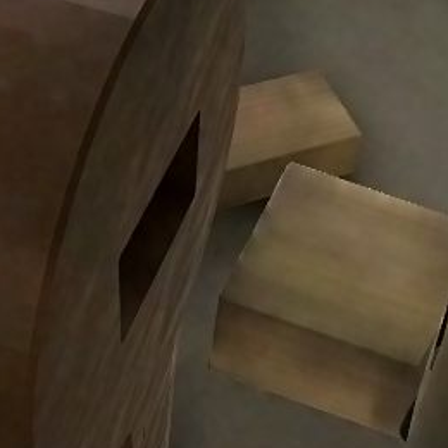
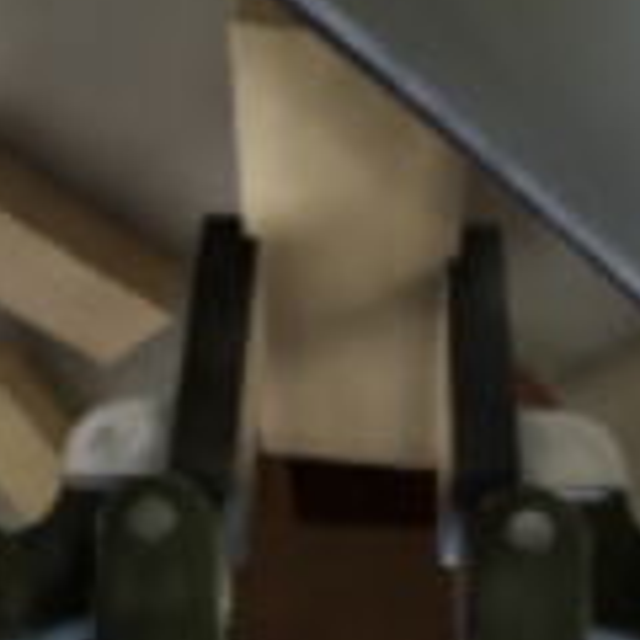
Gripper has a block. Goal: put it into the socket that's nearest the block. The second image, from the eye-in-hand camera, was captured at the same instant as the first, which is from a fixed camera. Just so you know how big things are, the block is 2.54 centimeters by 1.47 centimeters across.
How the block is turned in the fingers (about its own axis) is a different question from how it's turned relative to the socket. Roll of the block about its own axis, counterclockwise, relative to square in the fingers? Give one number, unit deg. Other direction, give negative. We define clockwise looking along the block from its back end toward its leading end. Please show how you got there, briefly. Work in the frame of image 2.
Across its leading end, its midline runs from x=269, y=414 to x=438, y=431
Square in the fingers, that would run from x=268, y=420 to x=438, y=424
So it's rolled about 5° clockwise
Final answer: -5
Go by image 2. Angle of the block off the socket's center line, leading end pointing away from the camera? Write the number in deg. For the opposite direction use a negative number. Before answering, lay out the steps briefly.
Leading end at x=353, y=422
50 mm back along its center line: x=358, y=175
If it were straight, that would be at x=328, y=181
The difference has a component of 3.6 px farther from the camera
At about 5.89 px/mm, that's 3.6 / 5.89 = 0.6 mm
Its back end leans asin(0.6 / 50) = 1° that way, so its leading end points closer to the camera
Final answer: -1
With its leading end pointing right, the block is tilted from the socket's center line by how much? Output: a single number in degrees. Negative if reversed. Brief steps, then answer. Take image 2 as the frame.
Leading end at x=353, y=422
50 mm back along its center line: x=358, y=175
If it were straight, that would be at x=328, y=181
The difference has a component of 30.3 px right
At about 8.52 px/mm, that's 30.3 / 8.52 = 3.6 mm
Its back end leans asin(3.6 / 50) = 4° that way, so its leading end points left
Final answer: -4
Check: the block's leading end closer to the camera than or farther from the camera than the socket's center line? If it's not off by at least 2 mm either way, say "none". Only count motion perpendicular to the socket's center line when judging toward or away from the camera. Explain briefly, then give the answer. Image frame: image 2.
Image 2: leading end at x=353, y=422, socket at x=359, y=481
Image 1: leading end at x=249, y=261, socket at x=162, y=222
Let g be the gap along the axis, d the offset away from image 2's camera, and s the offset to the right in image 2
s ≈ 0.1 mm
In image 2 it looks 8.7 mm out along the axis: 0.53 g + 0.85 d = 8.7
In image 1 it looks 11.7 mm out along the axis: 0.98 g + 0.19 d - 0.11 s = 11.7
Solving: g = 11.3 mm, d = 3.2 mm
Final answer: farther
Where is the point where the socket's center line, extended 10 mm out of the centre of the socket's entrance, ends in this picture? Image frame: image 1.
x=239, y=244
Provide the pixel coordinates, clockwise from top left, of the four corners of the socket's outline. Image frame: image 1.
x=200, y=107, x=195, y=195, x=121, y=346, x=118, y=259
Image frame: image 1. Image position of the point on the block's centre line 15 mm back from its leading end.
x=361, y=300
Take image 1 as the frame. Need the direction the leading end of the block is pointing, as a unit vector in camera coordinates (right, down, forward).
[-0.94, -0.33, 0.03]
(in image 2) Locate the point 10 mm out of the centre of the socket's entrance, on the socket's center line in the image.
x=355, y=445
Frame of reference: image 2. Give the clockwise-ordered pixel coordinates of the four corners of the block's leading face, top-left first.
x=277, y=375, x=441, y=391, x=434, y=472, x=261, y=454
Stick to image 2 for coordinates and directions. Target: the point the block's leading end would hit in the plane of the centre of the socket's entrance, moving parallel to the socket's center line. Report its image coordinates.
x=358, y=463
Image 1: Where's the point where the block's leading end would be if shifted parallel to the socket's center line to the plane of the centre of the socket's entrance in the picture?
x=163, y=237
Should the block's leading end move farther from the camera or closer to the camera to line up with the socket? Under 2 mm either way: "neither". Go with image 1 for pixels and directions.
closer
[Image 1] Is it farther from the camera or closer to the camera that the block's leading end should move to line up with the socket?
closer
